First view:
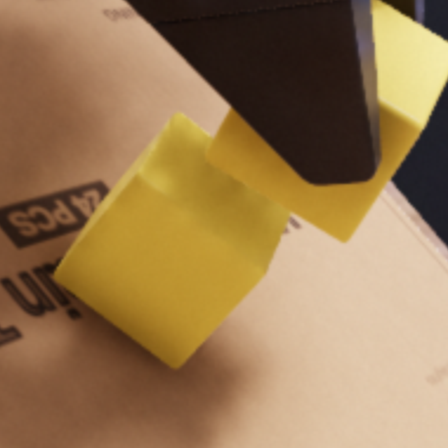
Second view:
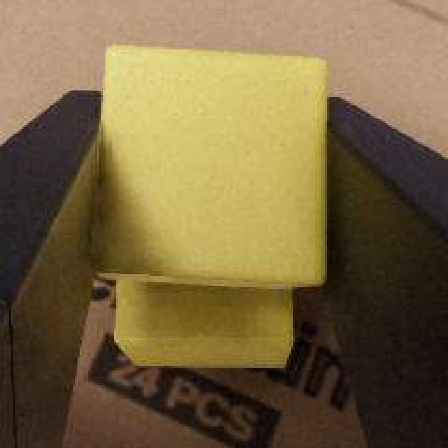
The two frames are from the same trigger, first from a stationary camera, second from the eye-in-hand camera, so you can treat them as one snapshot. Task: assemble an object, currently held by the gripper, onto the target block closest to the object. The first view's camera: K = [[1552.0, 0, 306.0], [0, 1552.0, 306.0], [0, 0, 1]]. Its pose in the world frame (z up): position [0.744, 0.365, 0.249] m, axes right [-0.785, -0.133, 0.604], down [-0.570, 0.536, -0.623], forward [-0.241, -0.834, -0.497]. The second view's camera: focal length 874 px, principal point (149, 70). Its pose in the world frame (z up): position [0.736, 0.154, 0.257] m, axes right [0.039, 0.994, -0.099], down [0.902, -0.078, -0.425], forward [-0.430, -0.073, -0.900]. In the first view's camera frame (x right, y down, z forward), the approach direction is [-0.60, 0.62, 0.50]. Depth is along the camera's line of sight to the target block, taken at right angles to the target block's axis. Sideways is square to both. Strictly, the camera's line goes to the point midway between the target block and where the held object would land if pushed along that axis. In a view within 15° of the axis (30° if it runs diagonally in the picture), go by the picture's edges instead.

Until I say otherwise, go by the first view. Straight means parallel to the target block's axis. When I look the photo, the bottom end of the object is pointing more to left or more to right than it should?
right
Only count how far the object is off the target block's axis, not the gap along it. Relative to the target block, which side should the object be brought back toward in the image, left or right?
Left
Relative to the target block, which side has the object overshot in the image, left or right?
Right
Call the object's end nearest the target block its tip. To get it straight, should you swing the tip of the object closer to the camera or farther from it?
closer
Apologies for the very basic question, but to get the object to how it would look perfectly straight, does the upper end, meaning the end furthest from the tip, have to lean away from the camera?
Yes
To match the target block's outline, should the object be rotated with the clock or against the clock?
against
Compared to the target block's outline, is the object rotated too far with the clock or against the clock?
with
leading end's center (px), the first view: (297, 162)
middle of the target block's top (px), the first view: (221, 188)
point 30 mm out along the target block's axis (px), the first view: (336, 56)
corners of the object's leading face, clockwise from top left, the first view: (254, 83), (387, 164), (345, 247), (200, 160)
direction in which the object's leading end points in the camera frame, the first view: [-0.43, 0.64, 0.63]
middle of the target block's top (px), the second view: (202, 256)
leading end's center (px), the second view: (193, 189)
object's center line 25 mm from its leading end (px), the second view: (213, 160)
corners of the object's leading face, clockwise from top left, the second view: (107, 93), (287, 105), (283, 290), (94, 278)
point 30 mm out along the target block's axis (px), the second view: (191, 195)
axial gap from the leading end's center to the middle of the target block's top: 11.7 mm
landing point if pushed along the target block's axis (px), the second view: (197, 212)
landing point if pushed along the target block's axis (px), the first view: (254, 211)
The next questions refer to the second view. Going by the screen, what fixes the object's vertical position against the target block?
Bring it lower
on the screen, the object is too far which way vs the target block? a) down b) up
b
